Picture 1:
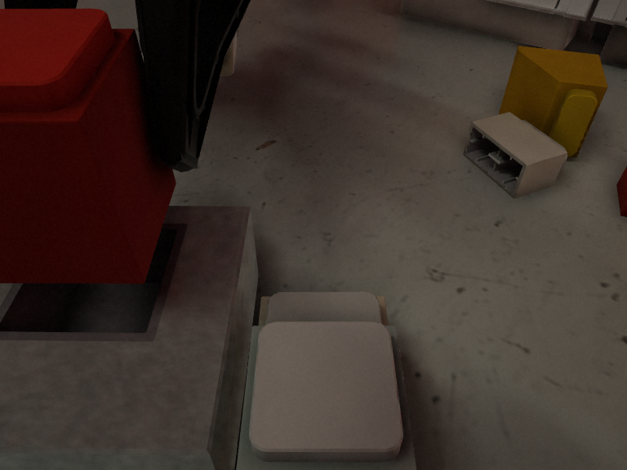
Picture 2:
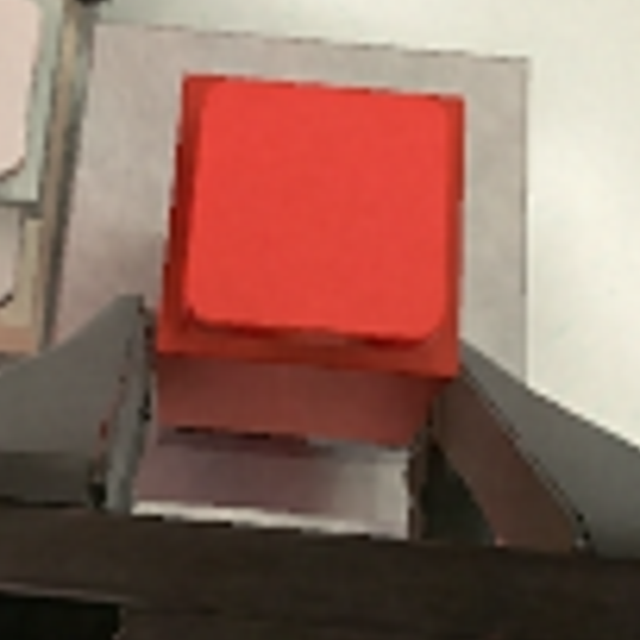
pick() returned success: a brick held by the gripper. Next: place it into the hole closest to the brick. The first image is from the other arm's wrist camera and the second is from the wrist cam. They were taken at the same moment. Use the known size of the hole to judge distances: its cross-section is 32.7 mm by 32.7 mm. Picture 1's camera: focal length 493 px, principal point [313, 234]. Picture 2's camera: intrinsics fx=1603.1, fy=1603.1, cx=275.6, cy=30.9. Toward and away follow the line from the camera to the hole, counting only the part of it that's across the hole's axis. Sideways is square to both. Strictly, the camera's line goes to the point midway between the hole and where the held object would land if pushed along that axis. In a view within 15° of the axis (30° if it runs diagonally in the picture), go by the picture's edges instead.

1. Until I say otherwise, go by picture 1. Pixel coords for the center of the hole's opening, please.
[95, 275]
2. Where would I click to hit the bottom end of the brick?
[91, 228]
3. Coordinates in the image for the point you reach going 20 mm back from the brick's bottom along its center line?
[57, 156]
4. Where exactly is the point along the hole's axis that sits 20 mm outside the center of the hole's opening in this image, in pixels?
[66, 212]
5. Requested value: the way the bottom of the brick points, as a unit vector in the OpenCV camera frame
[0.01, 0.70, 0.72]
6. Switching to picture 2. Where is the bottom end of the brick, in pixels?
[292, 311]
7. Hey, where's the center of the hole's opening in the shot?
[305, 320]
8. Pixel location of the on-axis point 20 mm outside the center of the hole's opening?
[317, 284]
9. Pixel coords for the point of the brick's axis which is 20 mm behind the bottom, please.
[303, 267]
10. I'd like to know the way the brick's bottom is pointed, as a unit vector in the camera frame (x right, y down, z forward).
[-0.06, 0.42, 0.91]
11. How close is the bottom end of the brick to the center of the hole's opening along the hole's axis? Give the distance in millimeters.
13.4 mm
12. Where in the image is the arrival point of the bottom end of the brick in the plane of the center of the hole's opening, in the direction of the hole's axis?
[285, 333]
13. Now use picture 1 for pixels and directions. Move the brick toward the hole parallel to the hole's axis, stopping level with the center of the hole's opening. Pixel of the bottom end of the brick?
[109, 268]
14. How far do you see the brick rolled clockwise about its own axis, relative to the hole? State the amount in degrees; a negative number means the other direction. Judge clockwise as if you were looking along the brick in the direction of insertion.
0
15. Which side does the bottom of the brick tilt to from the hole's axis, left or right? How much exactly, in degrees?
1° right
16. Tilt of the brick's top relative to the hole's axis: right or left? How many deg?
1° left
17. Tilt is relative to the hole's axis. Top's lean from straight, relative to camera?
2° toward the camera.
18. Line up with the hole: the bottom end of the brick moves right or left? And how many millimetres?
3.3 mm left
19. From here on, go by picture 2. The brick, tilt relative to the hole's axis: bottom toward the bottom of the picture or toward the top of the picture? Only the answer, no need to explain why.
Down
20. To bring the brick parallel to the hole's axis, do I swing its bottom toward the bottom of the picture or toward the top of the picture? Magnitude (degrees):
2° up
